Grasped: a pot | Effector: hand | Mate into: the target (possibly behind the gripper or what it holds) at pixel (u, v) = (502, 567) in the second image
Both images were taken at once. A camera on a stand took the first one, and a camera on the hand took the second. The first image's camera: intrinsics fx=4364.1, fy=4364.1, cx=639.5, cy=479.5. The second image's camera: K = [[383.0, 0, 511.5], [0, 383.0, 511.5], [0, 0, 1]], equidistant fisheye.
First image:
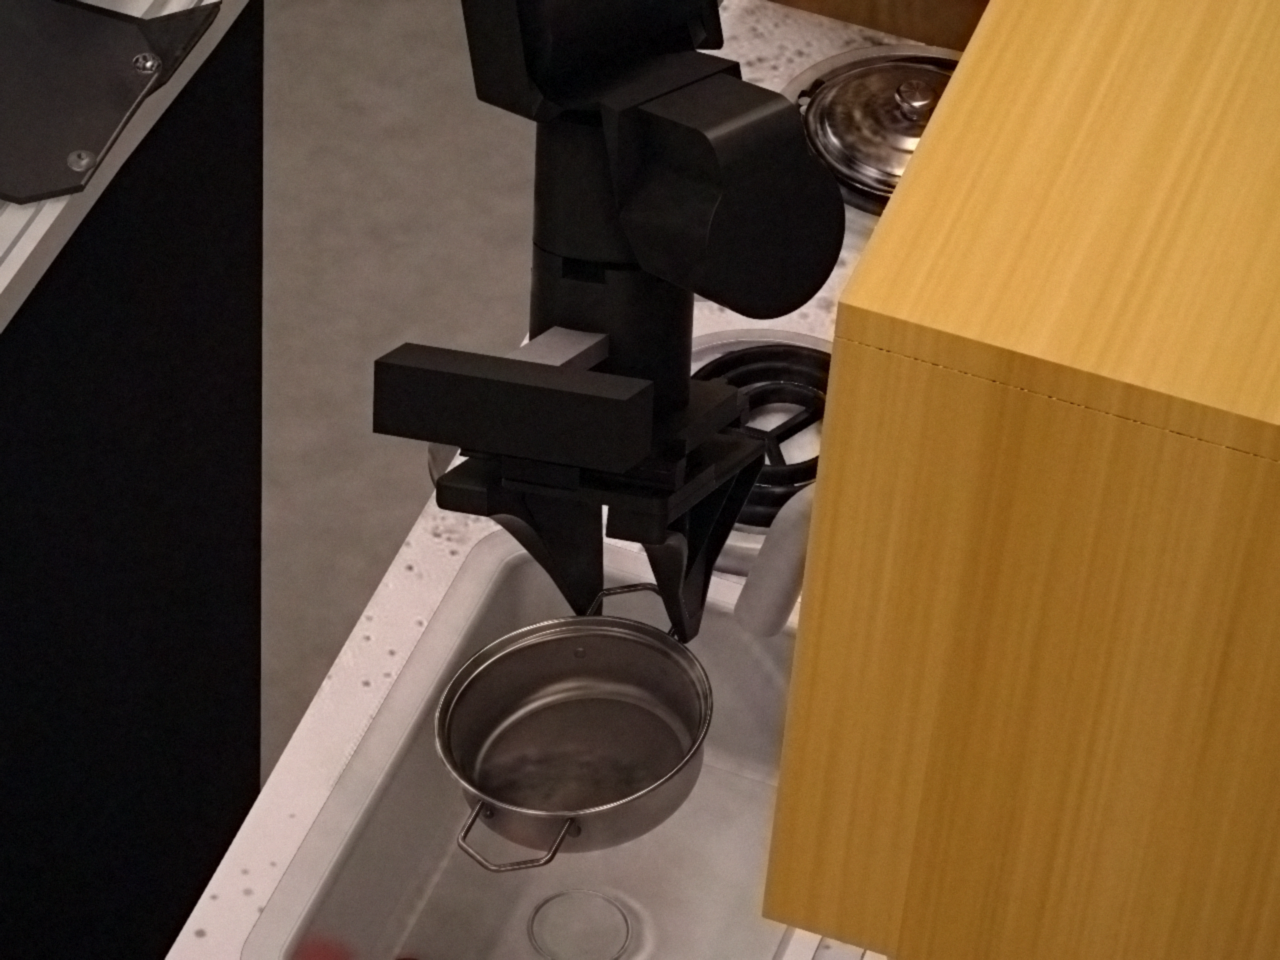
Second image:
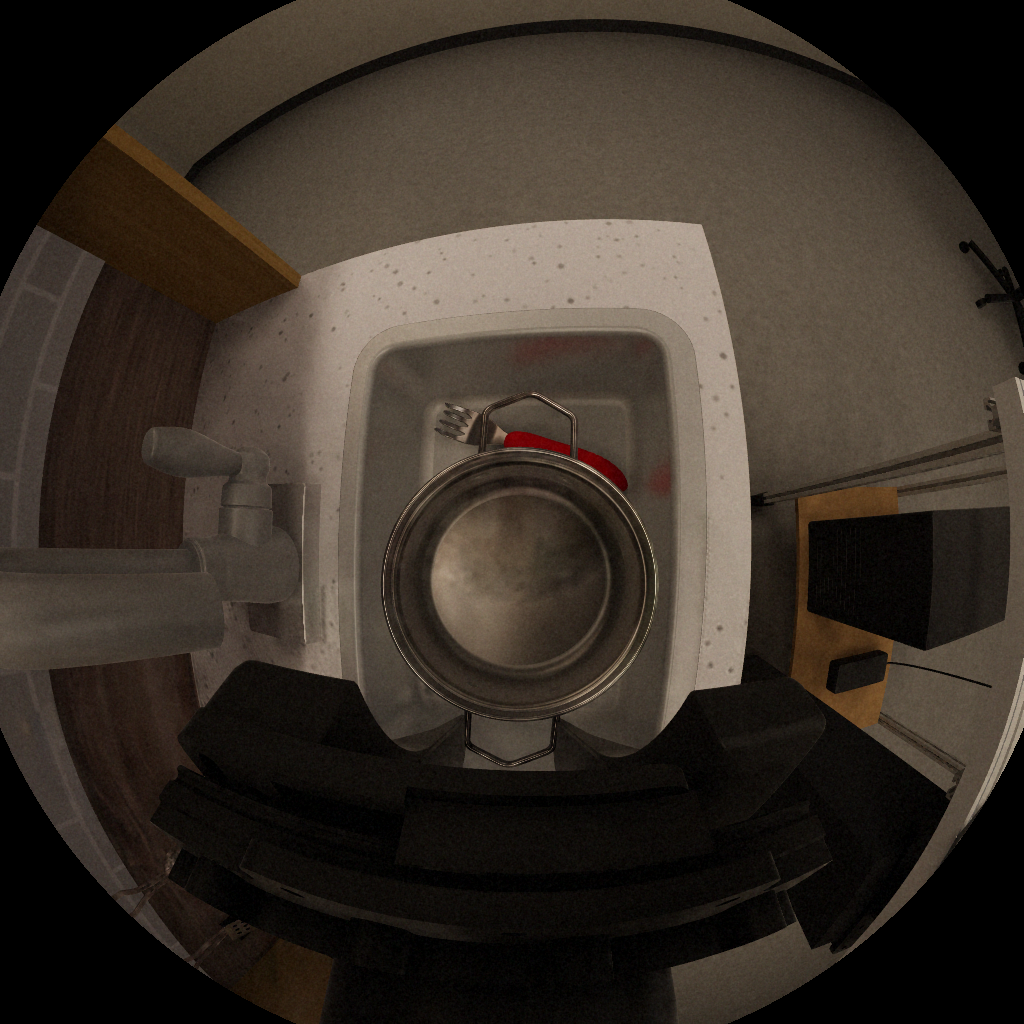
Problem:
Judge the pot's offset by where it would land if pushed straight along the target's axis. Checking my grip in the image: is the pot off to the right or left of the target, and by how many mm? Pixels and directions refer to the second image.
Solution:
Right, 10.3 mm
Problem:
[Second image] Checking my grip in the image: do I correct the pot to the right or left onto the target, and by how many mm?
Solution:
Left, 10.3 mm
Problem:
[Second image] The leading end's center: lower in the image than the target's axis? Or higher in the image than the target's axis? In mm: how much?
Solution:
Lower, 4.9 mm
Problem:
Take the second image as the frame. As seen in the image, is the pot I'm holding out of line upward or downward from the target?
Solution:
downward
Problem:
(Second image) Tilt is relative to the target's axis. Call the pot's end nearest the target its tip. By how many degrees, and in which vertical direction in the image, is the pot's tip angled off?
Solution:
2° down
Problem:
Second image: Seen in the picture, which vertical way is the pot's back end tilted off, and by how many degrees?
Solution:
Up, 2°
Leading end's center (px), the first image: [583, 771]
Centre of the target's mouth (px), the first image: [603, 814]
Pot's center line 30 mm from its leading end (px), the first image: [572, 713]
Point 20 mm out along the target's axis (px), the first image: [607, 776]
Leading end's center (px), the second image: [519, 581]
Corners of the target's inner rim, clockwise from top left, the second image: [372, 349], [664, 329], [648, 789], [366, 753]
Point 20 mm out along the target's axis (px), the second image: [491, 571]
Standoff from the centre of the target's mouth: 13.2 mm
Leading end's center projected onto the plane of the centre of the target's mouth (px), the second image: [524, 578]
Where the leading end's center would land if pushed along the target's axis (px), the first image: [581, 796]
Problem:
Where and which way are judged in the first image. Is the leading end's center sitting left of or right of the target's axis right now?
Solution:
Left
